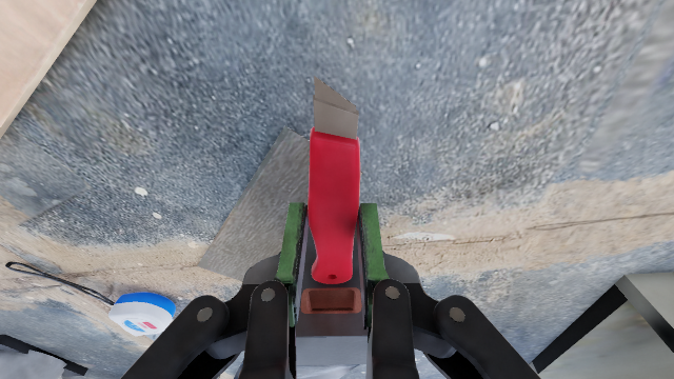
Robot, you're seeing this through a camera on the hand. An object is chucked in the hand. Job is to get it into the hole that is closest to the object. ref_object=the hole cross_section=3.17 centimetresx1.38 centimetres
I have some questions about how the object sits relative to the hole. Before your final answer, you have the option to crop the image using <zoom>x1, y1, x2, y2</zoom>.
<zoom>240, 130, 440, 330</zoom>
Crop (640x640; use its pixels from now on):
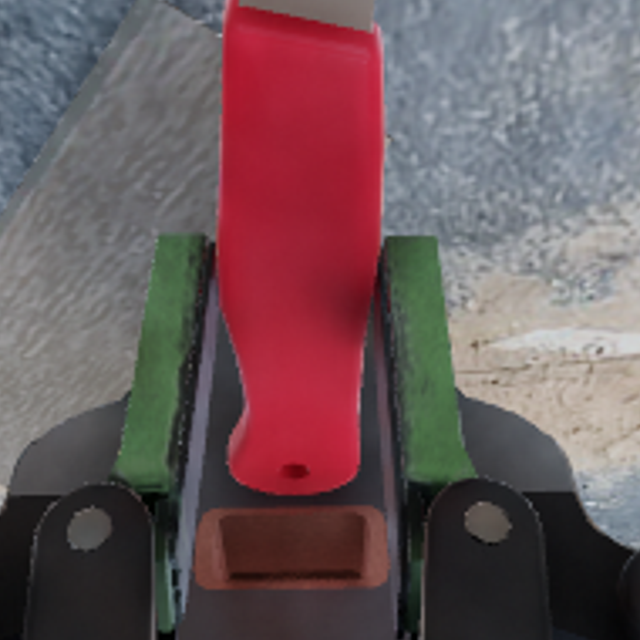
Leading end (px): (293, 479)
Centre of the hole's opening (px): (291, 546)
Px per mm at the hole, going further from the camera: 4.8
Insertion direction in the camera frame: [0.01, 0.76, 0.65]
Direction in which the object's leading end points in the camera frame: [-0.01, 0.65, 0.76]
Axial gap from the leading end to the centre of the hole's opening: 2.9 mm
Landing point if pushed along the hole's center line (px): (293, 486)

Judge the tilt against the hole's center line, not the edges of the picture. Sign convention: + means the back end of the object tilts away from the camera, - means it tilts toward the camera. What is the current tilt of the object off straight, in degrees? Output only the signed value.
-9

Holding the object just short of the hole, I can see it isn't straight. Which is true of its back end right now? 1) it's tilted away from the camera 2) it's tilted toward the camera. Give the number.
2

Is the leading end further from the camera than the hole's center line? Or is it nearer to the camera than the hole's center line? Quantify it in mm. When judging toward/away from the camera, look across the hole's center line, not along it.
12.9 mm further

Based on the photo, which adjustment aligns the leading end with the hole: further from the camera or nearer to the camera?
Nearer

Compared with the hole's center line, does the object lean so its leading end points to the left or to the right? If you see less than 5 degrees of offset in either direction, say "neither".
neither
